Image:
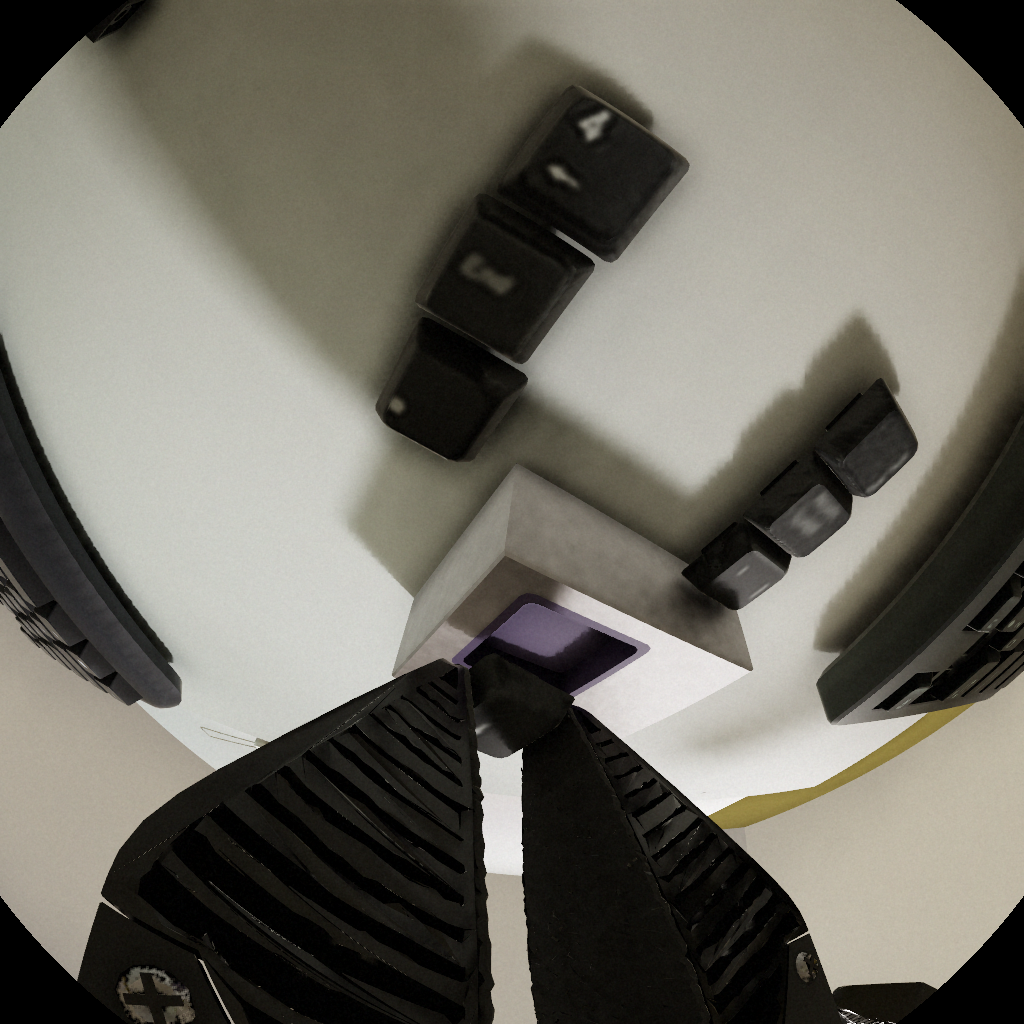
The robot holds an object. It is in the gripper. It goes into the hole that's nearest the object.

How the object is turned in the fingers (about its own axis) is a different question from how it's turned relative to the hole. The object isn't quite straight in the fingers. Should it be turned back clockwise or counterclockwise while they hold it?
It should be turned back counterclockwise, 10 degrees.
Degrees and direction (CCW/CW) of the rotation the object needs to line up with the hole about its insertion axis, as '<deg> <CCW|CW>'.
9 CCW
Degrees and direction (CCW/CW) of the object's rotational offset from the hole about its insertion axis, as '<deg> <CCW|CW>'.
9 CW
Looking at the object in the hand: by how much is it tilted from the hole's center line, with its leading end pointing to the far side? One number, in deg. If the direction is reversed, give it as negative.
12
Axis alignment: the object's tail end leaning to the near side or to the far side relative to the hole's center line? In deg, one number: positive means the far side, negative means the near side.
-12
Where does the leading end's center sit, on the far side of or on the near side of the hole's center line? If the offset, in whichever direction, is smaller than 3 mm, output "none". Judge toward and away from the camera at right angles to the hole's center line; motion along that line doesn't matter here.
none
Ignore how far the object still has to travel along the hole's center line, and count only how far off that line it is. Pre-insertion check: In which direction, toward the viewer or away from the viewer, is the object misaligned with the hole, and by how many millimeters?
Toward the viewer, 2 mm
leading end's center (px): (497, 680)
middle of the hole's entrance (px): (548, 657)
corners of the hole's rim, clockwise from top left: (460, 661), (529, 600), (641, 649), (561, 698)
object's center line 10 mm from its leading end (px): (498, 729)
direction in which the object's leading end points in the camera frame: [-0.04, -0.46, 0.89]
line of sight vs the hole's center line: 58 degrees
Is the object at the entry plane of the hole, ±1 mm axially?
no
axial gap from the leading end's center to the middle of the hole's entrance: 7 mm
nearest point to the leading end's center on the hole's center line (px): (546, 690)
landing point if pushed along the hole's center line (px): (501, 647)
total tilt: 14 degrees
